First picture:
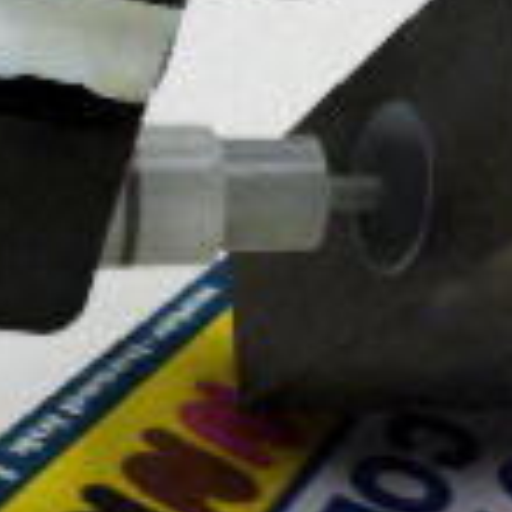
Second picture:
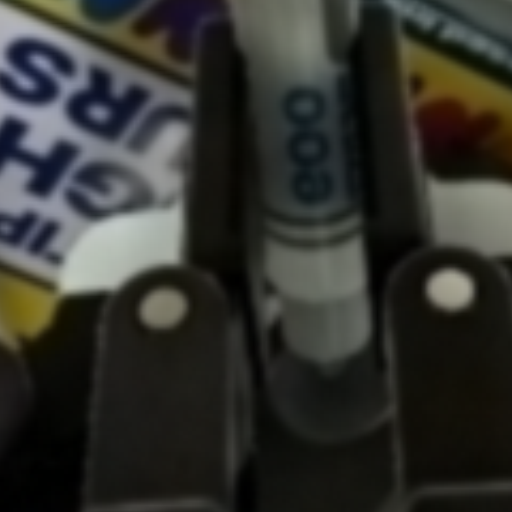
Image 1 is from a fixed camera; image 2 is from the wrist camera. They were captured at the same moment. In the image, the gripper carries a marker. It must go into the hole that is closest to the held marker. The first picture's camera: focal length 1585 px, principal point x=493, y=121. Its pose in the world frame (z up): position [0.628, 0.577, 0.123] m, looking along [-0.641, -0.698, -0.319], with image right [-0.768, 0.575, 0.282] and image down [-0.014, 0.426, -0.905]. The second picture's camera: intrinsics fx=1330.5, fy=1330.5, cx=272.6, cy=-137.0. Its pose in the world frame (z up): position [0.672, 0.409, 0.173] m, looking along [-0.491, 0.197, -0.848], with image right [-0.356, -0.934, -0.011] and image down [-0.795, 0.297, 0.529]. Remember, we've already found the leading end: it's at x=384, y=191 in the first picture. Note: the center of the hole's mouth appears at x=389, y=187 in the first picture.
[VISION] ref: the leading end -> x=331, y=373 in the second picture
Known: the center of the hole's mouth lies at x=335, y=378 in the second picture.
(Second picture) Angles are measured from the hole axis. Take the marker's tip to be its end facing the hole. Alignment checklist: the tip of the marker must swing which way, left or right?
right
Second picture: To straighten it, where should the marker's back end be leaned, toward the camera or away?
It should be leaned toward the camera.
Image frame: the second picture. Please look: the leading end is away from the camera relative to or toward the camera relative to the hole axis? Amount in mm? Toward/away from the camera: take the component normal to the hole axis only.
Away, 0.5 mm
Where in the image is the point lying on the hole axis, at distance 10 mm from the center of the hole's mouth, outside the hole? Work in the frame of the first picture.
x=303, y=181
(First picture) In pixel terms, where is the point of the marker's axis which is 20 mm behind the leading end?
x=196, y=195
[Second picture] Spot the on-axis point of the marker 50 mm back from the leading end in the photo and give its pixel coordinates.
x=298, y=51
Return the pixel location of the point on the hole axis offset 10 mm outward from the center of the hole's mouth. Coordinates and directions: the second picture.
x=322, y=329
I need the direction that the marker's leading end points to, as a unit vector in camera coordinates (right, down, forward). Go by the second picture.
[0.10, 0.91, 0.40]
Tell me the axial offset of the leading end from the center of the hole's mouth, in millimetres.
0.7 mm
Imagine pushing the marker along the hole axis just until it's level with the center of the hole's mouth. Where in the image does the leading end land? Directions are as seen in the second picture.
x=332, y=376
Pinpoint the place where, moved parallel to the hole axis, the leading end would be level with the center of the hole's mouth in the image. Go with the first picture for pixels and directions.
x=390, y=192
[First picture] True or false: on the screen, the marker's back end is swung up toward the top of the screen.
False
